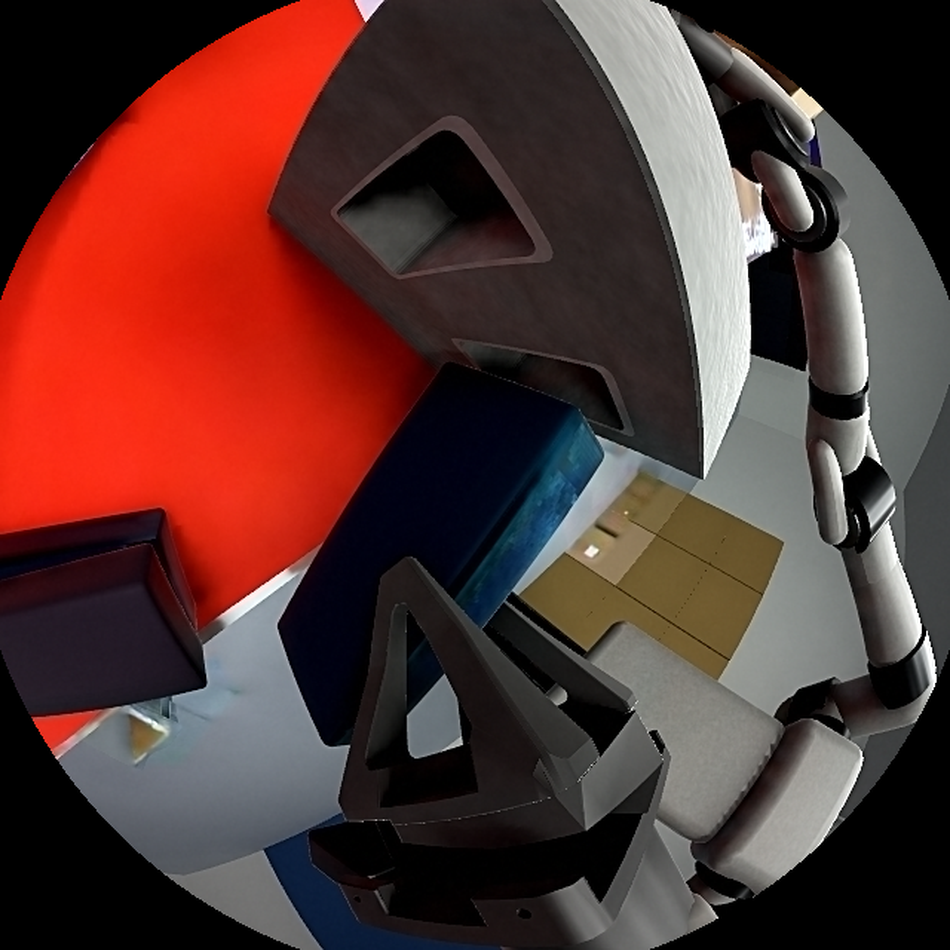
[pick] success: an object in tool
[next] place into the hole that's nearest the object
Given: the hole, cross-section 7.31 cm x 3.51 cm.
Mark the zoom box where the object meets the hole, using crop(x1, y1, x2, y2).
crop(230, 160, 760, 690)
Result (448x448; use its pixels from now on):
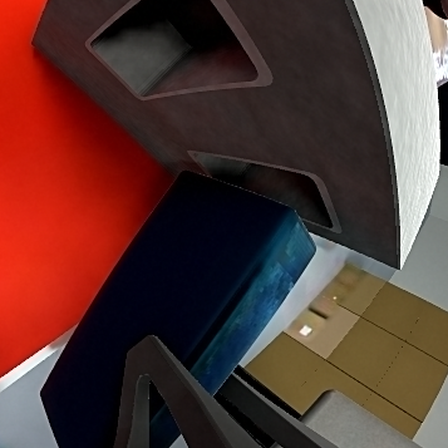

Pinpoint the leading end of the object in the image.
[247, 202]

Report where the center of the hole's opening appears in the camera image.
[258, 186]

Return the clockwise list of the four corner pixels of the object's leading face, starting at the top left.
[184, 166], [296, 206], [319, 247], [217, 200]

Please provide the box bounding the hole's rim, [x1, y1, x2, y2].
[191, 152, 335, 230]

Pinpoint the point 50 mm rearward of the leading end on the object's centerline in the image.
[183, 292]

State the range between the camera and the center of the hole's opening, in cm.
13.9 cm

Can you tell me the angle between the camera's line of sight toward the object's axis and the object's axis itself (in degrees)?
76 deg

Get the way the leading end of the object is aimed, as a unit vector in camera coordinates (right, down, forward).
[0.57, -0.82, -0.01]

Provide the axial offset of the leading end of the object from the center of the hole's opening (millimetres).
9 mm

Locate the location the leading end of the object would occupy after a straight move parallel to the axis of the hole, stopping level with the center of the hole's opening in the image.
[258, 186]

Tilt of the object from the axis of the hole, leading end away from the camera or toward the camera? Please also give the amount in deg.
Toward, 4 deg

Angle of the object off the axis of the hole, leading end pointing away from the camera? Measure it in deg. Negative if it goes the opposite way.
-4
